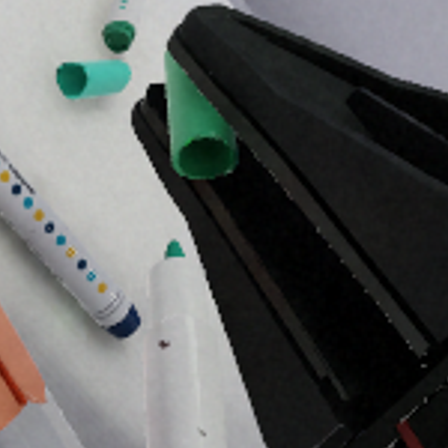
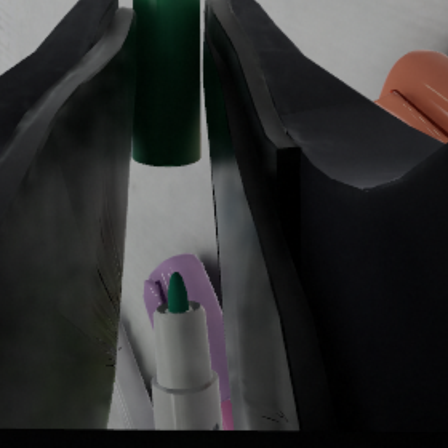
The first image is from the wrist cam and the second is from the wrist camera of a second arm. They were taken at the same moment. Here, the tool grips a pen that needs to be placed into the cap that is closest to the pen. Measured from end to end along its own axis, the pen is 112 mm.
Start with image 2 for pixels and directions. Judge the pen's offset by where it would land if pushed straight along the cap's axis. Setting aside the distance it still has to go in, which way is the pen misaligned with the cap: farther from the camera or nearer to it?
Farther
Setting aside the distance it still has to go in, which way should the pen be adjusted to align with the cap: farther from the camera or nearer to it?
Nearer
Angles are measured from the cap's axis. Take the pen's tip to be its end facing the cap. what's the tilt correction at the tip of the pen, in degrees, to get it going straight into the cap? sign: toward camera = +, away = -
+3°
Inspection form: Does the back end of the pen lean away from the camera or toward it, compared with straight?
The back end leans 3° toward the camera.
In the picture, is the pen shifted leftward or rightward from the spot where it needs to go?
It's shifted rightward.
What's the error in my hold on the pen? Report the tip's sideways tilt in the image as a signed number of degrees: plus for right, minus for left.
-5°
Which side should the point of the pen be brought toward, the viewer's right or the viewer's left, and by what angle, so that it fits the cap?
The viewer's right, 5°
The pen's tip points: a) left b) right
a
